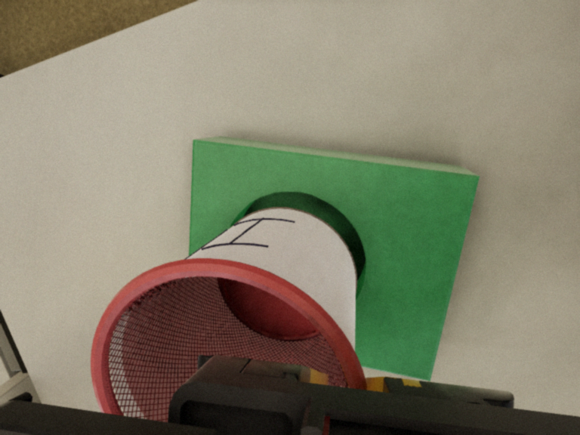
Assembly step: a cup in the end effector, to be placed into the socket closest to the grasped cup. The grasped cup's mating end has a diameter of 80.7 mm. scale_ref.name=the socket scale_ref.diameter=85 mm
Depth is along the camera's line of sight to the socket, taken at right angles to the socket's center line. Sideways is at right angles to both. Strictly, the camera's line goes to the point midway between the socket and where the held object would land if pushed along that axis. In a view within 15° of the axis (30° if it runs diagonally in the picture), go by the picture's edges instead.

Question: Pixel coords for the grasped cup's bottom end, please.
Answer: [284, 276]
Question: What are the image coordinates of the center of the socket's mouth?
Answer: [291, 263]
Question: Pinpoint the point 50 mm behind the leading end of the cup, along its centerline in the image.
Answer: [260, 321]
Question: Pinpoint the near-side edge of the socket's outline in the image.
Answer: [324, 200]
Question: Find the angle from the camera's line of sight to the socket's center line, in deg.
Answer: 24°
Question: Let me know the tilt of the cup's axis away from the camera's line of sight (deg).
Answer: 26°
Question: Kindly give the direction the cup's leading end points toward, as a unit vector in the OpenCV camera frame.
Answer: [0.20, -0.25, 0.95]
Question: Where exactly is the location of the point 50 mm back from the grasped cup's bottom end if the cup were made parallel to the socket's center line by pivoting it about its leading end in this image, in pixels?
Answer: [260, 321]
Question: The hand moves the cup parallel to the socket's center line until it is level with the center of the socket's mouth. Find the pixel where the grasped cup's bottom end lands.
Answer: [288, 269]
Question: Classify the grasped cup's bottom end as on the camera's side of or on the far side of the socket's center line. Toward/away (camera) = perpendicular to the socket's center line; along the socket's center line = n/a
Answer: Far side
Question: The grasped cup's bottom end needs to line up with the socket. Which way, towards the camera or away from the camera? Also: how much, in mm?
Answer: Towards, 4.1 mm
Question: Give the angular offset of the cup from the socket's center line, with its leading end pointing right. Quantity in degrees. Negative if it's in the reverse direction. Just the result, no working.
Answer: 0
